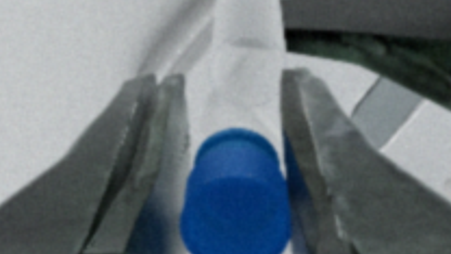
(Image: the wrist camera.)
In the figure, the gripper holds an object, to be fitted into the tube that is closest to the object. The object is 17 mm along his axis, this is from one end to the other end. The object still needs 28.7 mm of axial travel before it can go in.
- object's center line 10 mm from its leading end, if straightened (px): [236, 197]
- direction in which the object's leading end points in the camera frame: [0.01, -0.39, 0.92]
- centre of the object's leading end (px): [236, 162]

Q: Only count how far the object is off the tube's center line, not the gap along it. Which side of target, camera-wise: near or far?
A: Far.
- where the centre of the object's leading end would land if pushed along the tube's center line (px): [238, 83]

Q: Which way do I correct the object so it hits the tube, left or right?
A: right

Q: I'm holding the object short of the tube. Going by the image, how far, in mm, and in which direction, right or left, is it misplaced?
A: 2 mm, left
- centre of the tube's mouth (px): [248, 71]
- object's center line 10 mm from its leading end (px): [236, 199]
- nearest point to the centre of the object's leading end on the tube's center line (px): [249, 147]

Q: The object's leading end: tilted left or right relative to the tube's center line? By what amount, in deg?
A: 0.0°
